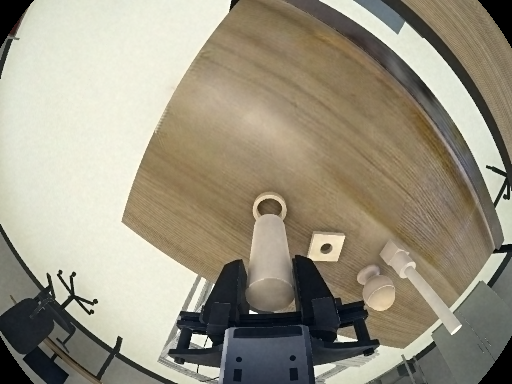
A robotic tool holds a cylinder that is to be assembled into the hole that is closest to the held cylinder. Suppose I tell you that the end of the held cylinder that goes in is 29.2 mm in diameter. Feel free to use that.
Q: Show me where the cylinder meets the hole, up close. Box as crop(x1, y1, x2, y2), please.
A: crop(200, 170, 350, 320)
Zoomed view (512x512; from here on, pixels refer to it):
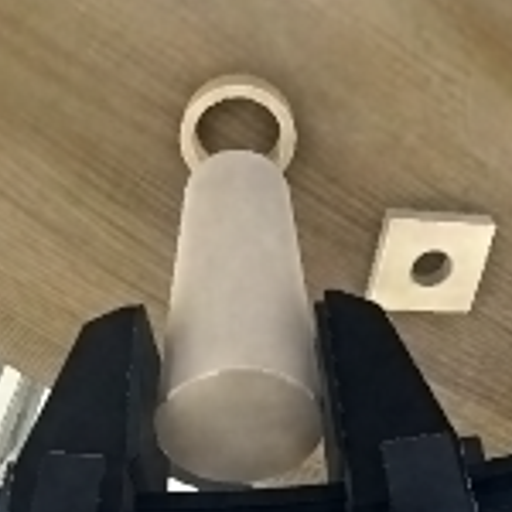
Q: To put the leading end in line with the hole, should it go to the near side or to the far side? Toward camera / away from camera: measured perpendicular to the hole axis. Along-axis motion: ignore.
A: far side
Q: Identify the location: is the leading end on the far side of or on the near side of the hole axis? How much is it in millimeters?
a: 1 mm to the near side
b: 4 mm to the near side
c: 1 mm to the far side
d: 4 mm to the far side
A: b
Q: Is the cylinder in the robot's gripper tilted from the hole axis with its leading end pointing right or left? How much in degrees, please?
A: 1° left
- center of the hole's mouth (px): (237, 140)
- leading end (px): (237, 197)
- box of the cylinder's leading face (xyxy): [185, 149, 288, 241]
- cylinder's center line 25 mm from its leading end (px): (238, 242)
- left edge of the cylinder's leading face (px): (185, 197)
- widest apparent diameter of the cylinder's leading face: 104 px
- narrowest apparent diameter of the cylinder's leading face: 92 px
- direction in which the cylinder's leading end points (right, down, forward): [0.05, -0.28, 0.96]
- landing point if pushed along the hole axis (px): (237, 130)
